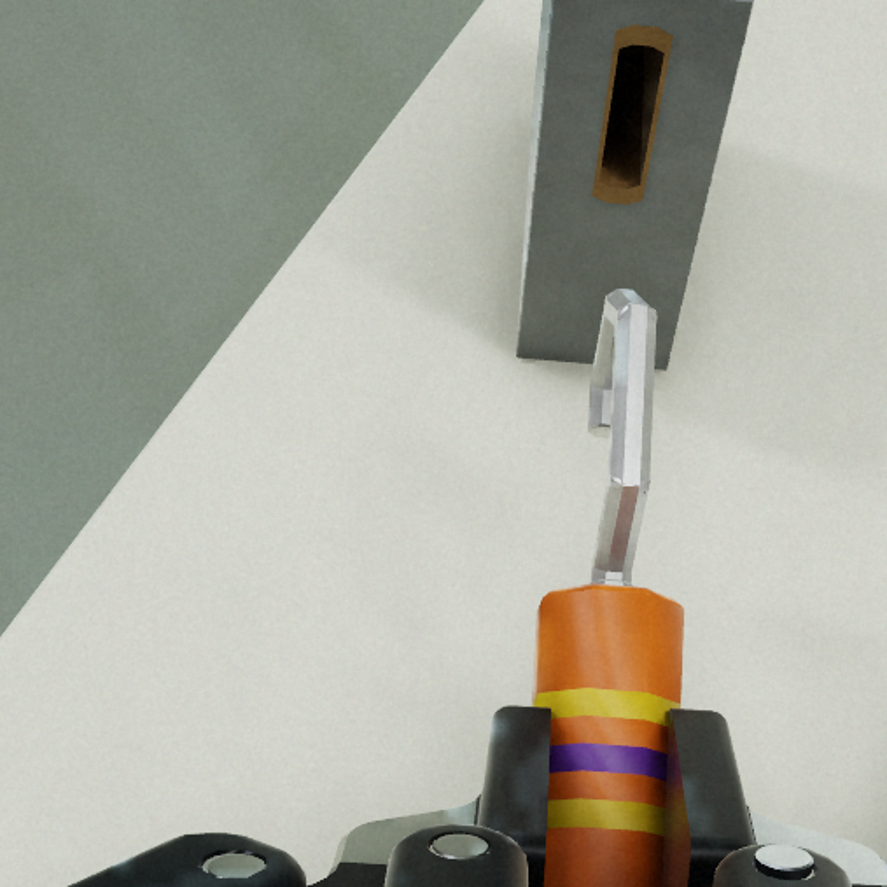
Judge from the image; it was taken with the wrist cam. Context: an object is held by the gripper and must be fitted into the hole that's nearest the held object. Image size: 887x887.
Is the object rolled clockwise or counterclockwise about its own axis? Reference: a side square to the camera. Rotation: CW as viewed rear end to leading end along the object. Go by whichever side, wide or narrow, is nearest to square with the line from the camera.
clockwise
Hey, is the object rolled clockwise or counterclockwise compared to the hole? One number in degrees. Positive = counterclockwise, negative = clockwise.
-3
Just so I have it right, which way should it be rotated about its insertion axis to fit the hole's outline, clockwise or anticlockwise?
Anticlockwise
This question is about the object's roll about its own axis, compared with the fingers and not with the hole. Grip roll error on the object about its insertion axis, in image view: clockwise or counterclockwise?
clockwise
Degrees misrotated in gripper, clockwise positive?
+6°
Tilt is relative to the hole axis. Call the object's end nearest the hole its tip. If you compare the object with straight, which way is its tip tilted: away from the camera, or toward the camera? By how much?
Toward the camera, 12 degrees
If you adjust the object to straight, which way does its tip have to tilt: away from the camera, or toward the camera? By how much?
Away from the camera, 12 degrees
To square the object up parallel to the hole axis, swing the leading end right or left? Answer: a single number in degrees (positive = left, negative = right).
1
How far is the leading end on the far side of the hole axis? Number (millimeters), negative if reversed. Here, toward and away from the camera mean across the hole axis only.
0
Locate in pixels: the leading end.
(624, 290)
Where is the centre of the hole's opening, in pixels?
(630, 120)
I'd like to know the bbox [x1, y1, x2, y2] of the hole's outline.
[598, 43, 665, 189]
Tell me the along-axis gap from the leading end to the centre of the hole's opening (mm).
27 mm
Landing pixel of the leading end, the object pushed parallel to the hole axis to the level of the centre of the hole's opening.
(630, 118)
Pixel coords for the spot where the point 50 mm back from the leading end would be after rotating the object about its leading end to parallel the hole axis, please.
(612, 670)
